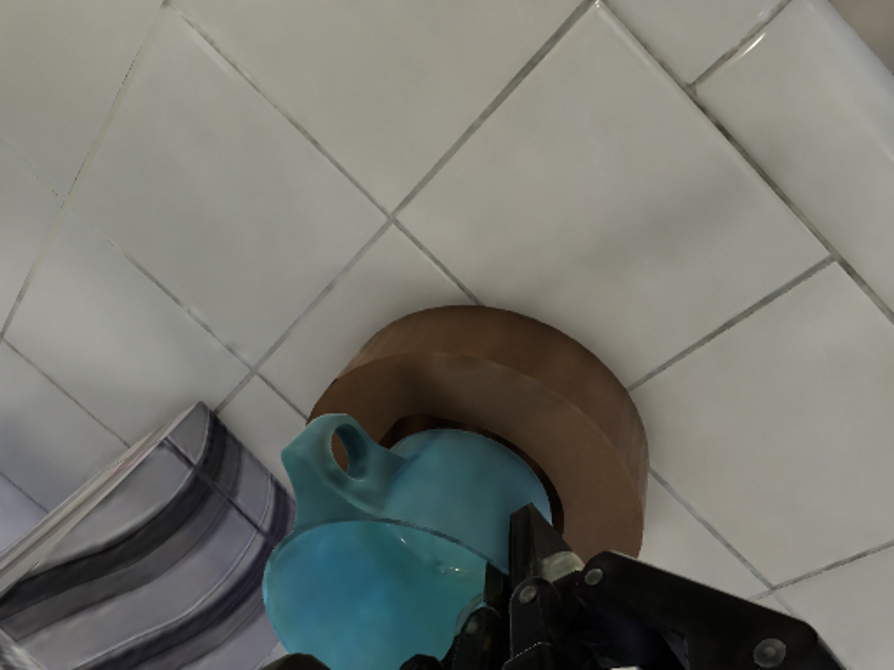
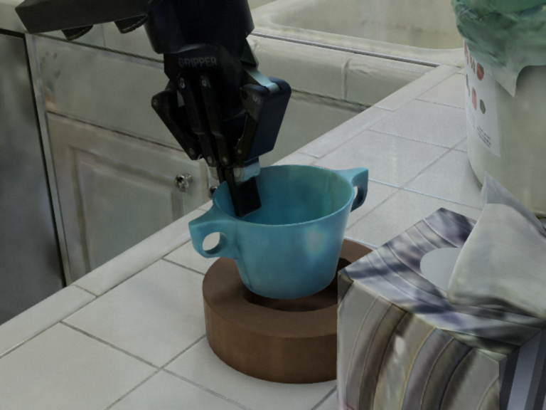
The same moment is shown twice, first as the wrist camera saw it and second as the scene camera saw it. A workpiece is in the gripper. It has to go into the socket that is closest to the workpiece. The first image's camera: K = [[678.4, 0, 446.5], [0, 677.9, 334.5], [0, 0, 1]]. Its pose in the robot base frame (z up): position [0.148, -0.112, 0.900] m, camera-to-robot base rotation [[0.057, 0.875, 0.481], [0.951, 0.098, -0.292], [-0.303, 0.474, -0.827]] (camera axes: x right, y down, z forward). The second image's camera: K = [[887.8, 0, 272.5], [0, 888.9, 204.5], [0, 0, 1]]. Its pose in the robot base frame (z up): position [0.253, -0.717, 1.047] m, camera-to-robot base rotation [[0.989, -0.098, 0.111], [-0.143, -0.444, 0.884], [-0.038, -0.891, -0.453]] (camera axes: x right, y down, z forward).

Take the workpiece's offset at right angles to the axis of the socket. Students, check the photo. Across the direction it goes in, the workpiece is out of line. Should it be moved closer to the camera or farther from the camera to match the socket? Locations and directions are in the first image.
Farther

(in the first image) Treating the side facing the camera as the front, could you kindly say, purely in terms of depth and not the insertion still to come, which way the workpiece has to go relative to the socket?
Toward the back

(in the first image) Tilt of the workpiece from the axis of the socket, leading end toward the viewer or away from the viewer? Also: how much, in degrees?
away, 1°

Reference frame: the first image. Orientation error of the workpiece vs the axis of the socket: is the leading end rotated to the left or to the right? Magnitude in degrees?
0°

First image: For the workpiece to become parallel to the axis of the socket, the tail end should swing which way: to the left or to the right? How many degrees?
0°
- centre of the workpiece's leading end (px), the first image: [463, 497]
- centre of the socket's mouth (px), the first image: [459, 506]
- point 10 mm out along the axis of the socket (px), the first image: [452, 523]
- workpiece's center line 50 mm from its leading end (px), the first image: [421, 600]
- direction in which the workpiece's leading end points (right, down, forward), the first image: [0.29, -0.46, 0.84]
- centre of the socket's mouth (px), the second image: [299, 280]
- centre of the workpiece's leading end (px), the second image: [288, 275]
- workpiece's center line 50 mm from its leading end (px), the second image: [284, 213]
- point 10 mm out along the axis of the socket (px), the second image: [298, 268]
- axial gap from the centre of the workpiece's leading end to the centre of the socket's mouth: 0.0030 m
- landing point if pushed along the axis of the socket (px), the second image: [288, 279]
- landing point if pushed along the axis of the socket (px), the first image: [465, 492]
